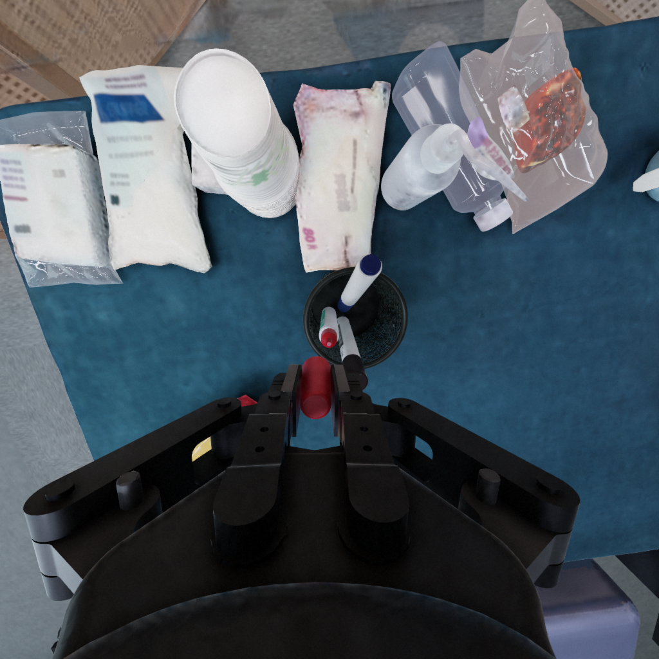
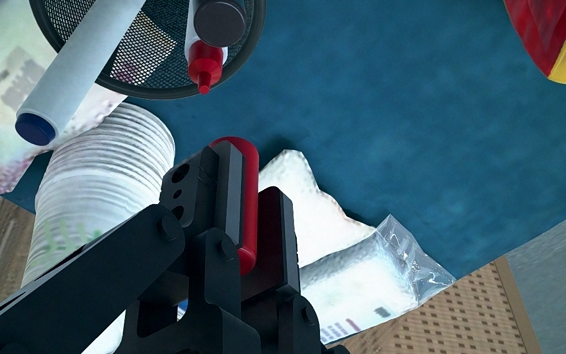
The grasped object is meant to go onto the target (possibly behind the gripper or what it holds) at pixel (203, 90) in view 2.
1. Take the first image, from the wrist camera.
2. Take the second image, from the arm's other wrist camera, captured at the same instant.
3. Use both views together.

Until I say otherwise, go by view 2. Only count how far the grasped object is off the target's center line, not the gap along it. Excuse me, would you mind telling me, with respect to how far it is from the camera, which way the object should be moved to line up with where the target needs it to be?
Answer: Nearer the camera
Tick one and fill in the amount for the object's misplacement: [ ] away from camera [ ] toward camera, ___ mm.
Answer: Away from camera, 1.9 mm
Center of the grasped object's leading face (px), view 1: (316, 369)
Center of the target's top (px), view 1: (329, 344)
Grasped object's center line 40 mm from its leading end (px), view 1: (315, 402)
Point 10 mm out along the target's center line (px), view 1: (329, 348)
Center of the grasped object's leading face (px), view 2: (231, 157)
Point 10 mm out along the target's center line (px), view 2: (202, 106)
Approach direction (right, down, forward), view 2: [-0.03, -0.68, 0.74]
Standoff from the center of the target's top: 33.0 mm
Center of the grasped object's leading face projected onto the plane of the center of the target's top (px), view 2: (233, 97)
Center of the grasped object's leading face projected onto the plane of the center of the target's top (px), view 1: (316, 352)
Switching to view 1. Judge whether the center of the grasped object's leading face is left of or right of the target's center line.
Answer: Left
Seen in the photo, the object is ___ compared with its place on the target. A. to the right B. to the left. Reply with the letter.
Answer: B
